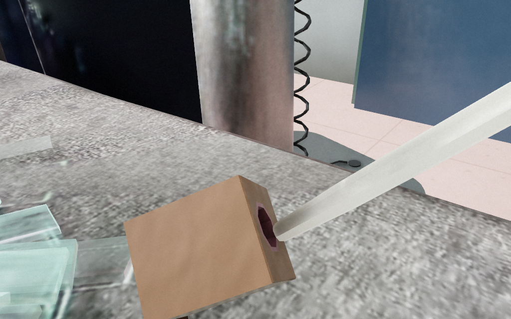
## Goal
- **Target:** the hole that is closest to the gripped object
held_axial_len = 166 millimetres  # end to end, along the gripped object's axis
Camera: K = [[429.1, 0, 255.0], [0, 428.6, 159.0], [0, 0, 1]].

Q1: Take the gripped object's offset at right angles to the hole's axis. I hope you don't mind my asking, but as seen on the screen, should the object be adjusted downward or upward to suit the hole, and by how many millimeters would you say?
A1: Upward, 4 mm
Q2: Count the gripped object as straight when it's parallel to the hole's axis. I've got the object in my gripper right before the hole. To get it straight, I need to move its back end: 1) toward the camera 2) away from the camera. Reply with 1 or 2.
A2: 2
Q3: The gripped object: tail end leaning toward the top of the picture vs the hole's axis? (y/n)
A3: Yes
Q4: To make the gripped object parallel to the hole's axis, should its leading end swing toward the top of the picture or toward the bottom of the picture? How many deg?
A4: 8° up
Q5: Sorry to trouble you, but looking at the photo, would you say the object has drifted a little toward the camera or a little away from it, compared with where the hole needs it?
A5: away
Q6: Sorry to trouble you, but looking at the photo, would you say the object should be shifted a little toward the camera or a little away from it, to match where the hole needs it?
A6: toward
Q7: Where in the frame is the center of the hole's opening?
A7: (267, 226)
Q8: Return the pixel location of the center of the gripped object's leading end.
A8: (277, 234)
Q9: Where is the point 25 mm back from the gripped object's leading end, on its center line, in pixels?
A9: (338, 200)
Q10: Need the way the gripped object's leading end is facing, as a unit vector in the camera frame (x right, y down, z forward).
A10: [-0.80, 0.51, 0.30]
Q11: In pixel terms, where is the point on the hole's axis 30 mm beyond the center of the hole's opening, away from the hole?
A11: (348, 196)
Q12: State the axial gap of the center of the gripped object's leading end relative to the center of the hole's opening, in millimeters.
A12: 2
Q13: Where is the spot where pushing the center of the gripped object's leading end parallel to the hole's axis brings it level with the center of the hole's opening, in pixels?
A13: (273, 235)
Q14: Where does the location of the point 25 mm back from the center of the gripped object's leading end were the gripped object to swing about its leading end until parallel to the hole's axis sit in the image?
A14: (343, 209)
